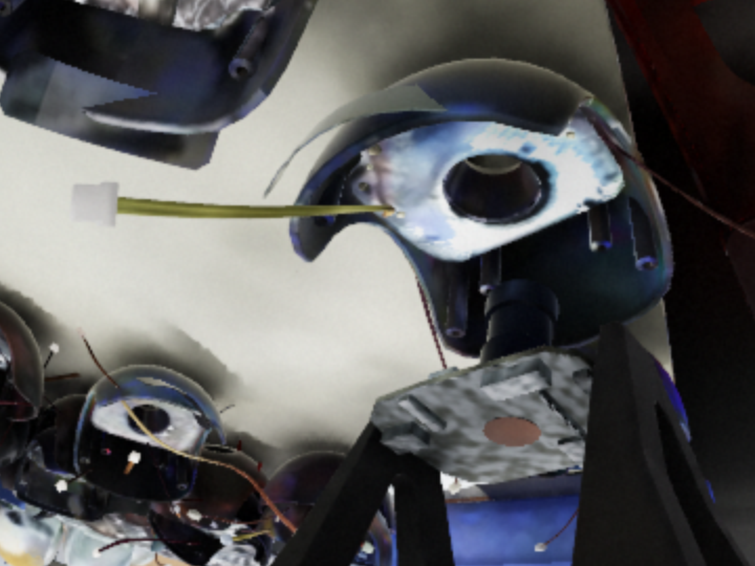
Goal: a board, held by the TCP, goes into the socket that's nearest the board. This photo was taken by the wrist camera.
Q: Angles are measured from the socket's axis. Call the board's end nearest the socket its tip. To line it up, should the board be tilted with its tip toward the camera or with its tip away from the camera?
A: Tilt it 8.0° with its tip toward the camera.
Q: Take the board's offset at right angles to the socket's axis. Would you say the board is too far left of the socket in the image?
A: No
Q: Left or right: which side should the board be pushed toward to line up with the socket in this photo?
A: left
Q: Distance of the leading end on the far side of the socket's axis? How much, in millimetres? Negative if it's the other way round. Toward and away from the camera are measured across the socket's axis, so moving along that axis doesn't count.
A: 8
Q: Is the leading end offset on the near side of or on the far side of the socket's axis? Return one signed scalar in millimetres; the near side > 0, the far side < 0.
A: -8
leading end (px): (522, 302)
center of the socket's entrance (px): (491, 190)
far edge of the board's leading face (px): (520, 325)
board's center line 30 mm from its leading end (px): (513, 416)
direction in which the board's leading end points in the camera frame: [0.09, -0.75, 0.65]
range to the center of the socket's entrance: 15.0 cm
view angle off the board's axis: 48.0 degrees
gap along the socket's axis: 27 mm
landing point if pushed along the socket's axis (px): (523, 213)
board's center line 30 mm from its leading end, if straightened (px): (521, 426)
